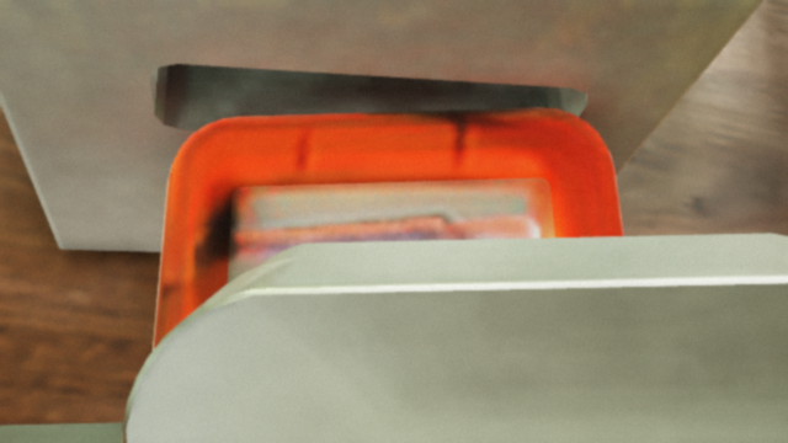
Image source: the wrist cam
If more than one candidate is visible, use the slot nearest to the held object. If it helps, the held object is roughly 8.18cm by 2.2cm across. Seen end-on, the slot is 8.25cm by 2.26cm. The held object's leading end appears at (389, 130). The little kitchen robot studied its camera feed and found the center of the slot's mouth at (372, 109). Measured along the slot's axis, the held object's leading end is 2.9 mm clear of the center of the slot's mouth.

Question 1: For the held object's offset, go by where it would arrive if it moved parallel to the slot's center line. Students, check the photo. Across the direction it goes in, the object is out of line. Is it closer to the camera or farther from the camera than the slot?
Farther
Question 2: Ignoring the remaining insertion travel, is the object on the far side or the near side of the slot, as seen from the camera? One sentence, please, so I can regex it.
It is on the far side.
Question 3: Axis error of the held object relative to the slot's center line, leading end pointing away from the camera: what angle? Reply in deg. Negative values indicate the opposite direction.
-1
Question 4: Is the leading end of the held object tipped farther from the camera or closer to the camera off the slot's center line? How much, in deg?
1° closer
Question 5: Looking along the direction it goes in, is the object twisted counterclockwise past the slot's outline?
Yes.
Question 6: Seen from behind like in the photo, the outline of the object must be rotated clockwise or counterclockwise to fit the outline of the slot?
clockwise
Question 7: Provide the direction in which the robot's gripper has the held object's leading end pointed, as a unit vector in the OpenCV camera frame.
[-0.02, -0.91, 0.41]
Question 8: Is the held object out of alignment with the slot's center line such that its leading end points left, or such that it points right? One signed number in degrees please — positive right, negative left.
1
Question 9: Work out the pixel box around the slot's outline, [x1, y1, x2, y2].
[147, 62, 597, 148]
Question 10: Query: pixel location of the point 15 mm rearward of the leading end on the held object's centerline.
(391, 200)
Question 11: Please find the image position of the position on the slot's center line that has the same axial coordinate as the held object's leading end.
(373, 122)
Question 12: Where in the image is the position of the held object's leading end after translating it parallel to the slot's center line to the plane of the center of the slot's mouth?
(389, 117)
